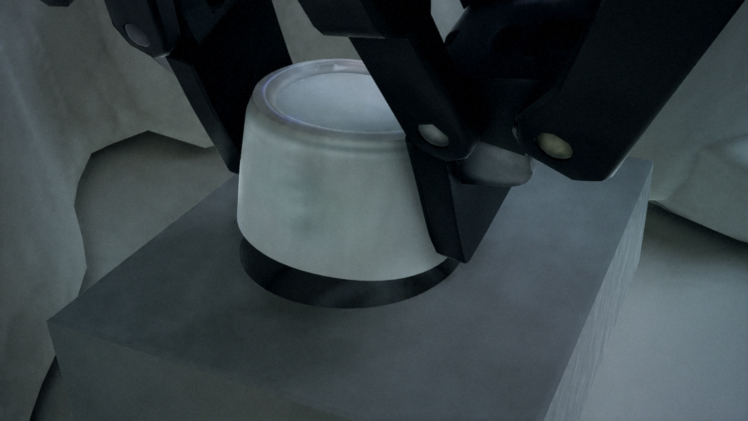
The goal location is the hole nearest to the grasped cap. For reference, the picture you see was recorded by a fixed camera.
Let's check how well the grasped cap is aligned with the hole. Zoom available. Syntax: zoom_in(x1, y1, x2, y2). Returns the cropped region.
zoom_in(210, 0, 570, 360)
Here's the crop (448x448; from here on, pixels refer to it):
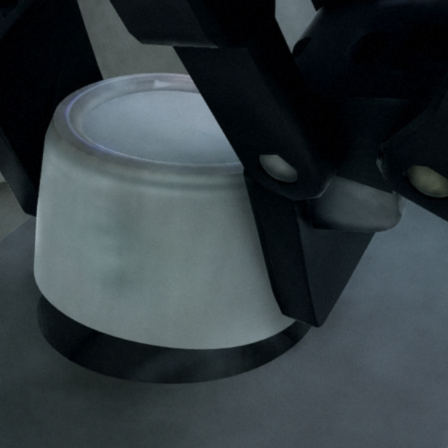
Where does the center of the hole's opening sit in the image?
(177, 299)
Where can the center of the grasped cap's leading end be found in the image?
(174, 274)
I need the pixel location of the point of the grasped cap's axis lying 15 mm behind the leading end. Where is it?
(183, 191)
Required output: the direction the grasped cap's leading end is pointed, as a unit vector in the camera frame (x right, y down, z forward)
[-0.11, 0.87, 0.48]
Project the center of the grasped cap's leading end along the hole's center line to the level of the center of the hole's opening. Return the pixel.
(175, 297)
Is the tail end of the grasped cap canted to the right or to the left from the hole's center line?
Right
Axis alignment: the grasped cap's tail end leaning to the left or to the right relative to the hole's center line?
Right
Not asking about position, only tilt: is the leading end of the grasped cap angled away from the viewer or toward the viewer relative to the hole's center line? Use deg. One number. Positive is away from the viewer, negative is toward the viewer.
-1
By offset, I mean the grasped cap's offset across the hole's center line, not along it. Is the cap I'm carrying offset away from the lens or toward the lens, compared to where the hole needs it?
It's offset away from the lens.
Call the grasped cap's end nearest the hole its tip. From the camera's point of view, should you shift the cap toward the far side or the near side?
The near side
